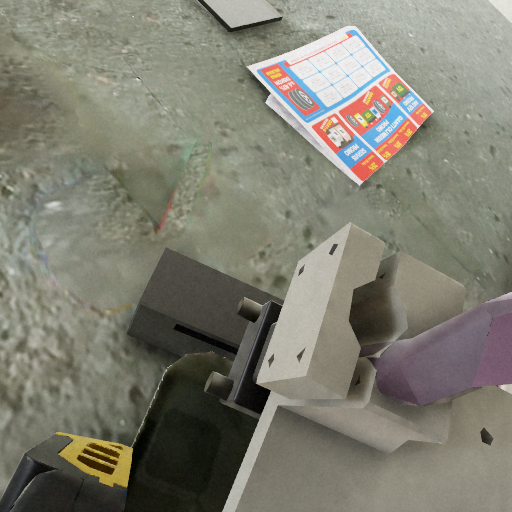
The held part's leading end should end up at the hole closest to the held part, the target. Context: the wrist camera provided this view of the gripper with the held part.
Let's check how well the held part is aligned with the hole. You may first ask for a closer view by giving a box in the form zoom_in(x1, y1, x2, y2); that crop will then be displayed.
zoom_in(60, 212, 360, 512)
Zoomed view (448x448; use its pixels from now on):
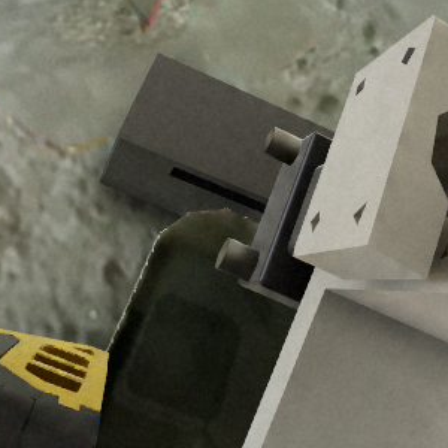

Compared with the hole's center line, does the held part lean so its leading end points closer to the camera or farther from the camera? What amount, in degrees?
Closer, 1°

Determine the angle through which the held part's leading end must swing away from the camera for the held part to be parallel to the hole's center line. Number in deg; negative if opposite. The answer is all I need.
1

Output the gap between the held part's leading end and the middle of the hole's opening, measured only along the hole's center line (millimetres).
6.2 mm

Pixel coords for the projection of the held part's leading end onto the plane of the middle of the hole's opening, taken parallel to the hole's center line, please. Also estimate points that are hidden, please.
x=263, y=206

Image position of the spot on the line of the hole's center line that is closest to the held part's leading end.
x=242, y=219

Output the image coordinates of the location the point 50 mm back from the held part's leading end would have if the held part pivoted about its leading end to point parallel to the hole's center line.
x=208, y=396

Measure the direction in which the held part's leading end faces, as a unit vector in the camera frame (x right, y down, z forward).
[0.26, -0.78, 0.57]

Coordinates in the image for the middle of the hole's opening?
x=247, y=202

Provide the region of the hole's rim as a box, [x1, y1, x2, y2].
[168, 166, 324, 234]

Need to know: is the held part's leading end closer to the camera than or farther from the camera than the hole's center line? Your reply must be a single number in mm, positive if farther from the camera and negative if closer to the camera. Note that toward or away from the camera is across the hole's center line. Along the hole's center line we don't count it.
0.2

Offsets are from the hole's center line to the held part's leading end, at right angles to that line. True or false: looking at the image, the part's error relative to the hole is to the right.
True

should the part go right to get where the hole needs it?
no

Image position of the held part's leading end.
x=258, y=224

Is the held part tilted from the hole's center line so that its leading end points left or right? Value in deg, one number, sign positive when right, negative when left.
1

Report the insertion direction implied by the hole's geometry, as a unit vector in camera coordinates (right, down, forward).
[0.24, -0.78, 0.58]
